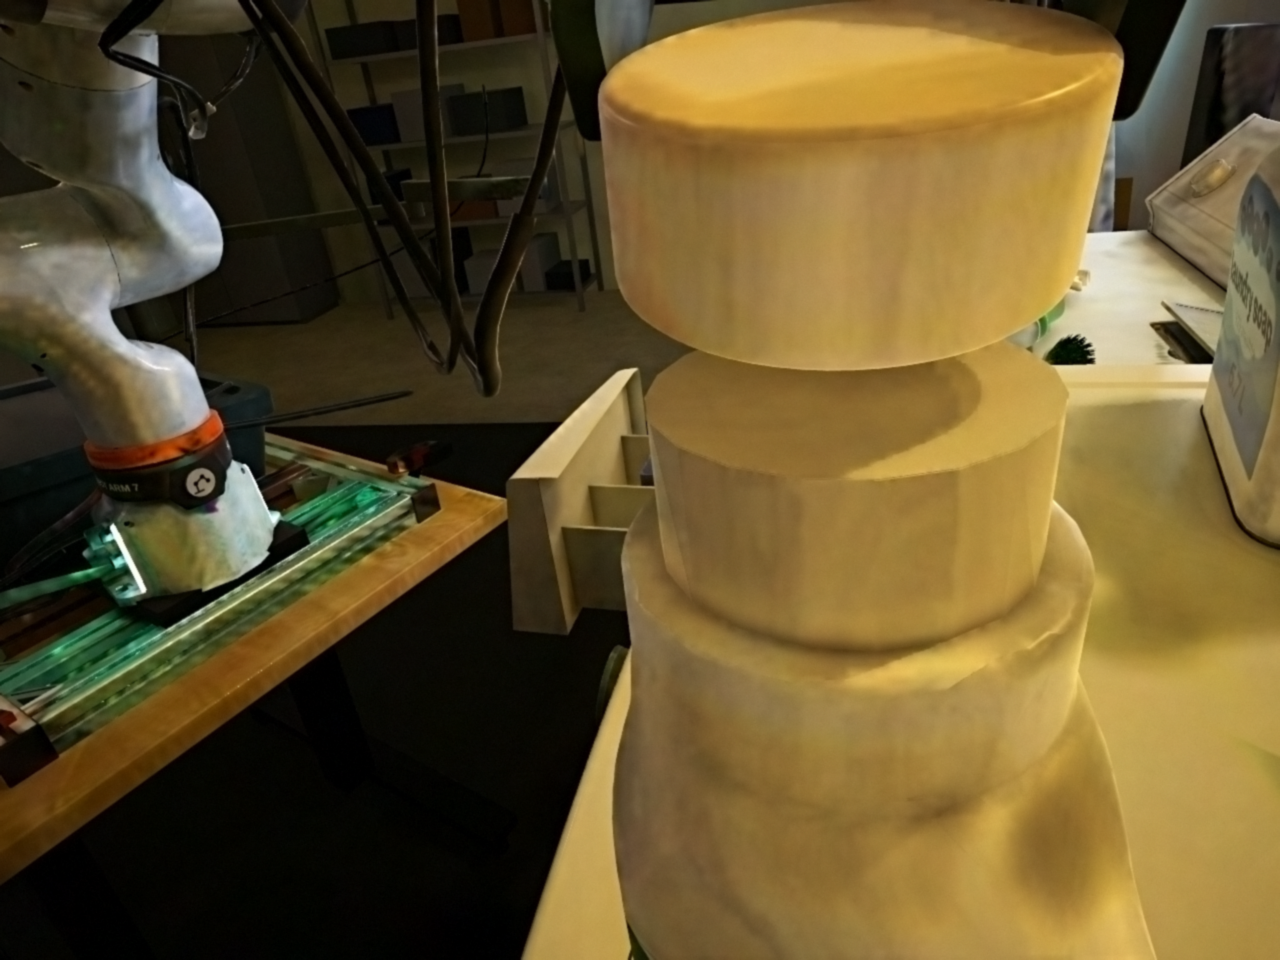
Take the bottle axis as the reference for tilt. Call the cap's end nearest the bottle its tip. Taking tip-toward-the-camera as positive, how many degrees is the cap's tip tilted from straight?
-11 degrees
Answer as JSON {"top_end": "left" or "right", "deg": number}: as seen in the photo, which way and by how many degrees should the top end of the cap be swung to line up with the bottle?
{"top_end": "left", "deg": 2}
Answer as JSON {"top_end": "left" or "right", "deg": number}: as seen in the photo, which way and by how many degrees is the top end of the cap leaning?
{"top_end": "right", "deg": 2}
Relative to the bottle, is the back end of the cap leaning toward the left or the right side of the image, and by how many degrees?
Toward the right side, 2 degrees
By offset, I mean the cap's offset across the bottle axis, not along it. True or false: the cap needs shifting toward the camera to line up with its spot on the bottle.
True
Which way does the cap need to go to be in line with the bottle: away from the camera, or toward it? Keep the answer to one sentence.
It needs to go toward the camera.
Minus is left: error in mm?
-2 mm
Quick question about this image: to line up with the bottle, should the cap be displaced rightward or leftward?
It should be displaced rightward.
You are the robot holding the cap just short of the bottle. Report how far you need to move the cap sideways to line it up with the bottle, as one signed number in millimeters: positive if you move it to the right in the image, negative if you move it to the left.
+2 mm
